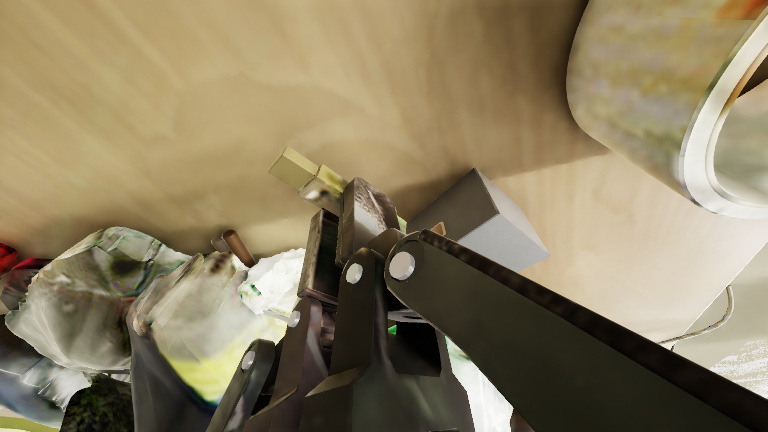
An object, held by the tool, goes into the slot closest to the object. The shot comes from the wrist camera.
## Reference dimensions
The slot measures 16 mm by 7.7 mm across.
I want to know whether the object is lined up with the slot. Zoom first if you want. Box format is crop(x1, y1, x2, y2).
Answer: crop(280, 80, 490, 290)
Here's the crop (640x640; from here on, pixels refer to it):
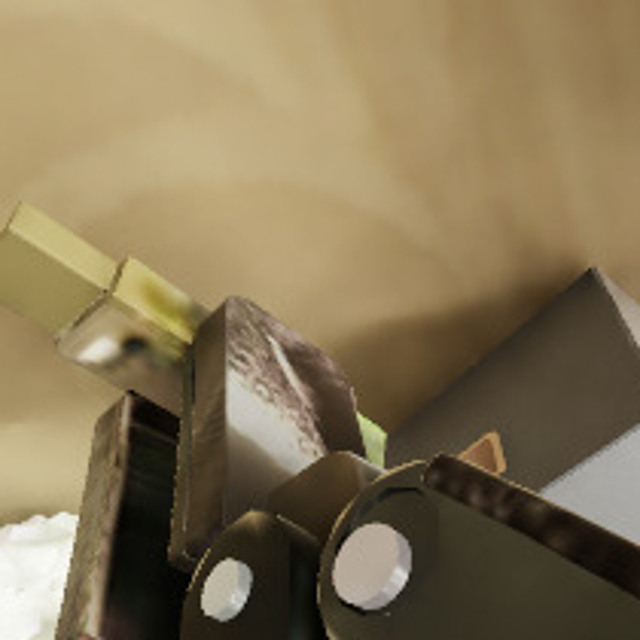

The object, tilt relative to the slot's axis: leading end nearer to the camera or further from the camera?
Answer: further

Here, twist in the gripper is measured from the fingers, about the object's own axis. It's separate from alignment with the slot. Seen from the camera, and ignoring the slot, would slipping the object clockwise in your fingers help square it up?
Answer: No
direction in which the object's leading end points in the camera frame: [0.71, 0.47, 0.52]
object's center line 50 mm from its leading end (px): [39, 273]
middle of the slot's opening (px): [455, 480]
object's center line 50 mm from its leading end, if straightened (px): [30, 279]
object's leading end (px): [346, 466]
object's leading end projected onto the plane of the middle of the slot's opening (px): [433, 518]

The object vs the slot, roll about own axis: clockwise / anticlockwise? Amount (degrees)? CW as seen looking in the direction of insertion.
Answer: clockwise, 13°

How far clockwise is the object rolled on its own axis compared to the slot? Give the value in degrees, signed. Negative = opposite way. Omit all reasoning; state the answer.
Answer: 13
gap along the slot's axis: 18 mm
